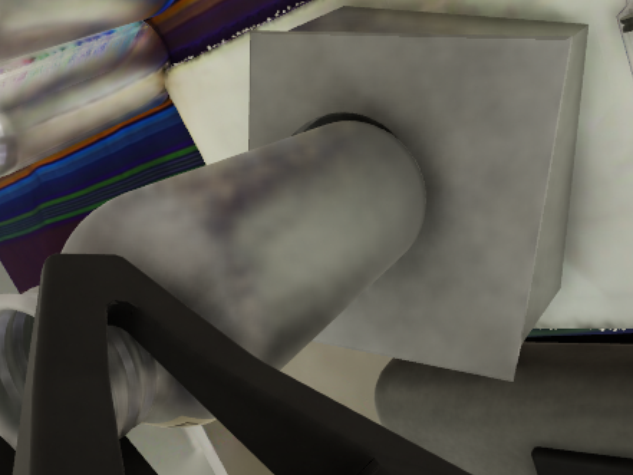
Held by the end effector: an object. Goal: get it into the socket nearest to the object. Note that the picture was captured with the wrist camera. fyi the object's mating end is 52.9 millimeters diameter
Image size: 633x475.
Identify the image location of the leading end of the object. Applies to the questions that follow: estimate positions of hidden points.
[353, 196]

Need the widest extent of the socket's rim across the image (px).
148

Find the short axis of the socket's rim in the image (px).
140

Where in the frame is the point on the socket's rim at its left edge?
[274, 182]

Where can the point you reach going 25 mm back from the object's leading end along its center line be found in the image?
[324, 214]

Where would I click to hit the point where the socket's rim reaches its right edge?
[416, 195]

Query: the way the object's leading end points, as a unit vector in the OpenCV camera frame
[0.48, -0.34, 0.81]

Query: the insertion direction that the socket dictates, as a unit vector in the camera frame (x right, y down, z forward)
[0.41, -0.31, 0.86]

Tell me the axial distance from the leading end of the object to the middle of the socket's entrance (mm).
9

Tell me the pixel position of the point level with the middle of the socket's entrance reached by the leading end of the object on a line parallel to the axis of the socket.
[360, 191]

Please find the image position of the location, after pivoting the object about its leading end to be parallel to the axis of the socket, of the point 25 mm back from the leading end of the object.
[330, 212]

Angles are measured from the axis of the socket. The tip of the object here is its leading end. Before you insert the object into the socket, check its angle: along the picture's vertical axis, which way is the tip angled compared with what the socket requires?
Up

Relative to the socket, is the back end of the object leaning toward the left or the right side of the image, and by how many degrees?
Toward the left side, 4 degrees

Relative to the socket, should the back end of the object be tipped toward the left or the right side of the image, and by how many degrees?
Toward the right side, 4 degrees
